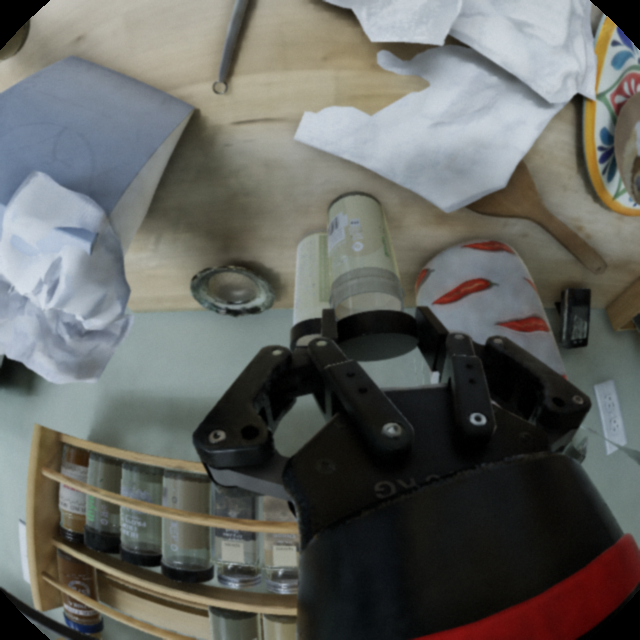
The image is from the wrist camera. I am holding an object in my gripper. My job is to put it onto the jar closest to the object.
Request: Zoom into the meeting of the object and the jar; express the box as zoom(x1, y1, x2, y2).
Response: zoom(280, 260, 440, 420)
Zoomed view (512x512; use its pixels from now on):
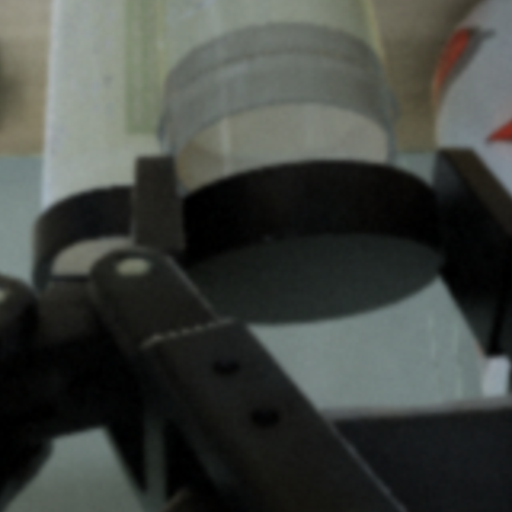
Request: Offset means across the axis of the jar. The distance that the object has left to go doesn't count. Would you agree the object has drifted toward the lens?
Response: Yes
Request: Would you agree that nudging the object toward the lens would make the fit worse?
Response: Yes
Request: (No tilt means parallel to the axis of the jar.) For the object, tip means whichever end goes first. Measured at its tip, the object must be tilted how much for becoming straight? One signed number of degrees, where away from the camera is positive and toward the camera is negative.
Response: +5°
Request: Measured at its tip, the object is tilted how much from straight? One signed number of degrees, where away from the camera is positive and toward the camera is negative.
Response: -5°
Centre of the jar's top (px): (283, 166)
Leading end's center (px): (299, 221)
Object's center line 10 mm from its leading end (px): (305, 271)
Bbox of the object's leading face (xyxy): [161, 158, 435, 269]
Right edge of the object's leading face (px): (436, 205)
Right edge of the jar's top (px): (400, 152)
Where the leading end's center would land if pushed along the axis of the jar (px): (291, 154)
